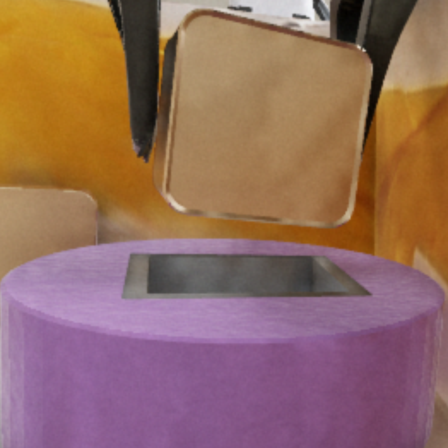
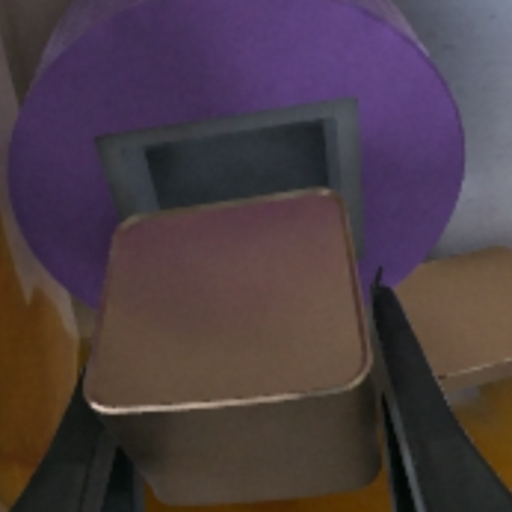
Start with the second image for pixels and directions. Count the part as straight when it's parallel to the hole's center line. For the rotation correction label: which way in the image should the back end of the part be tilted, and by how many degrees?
Right, 4°
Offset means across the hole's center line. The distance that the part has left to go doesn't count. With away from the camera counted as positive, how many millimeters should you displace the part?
-4 mm
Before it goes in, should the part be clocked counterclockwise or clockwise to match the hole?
clockwise
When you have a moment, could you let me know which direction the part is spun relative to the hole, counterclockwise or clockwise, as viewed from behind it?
Counterclockwise
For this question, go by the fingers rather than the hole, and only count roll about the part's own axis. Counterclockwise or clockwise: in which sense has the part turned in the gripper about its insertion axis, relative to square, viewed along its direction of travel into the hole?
Counterclockwise
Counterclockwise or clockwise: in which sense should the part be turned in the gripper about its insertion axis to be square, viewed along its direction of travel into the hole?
Clockwise
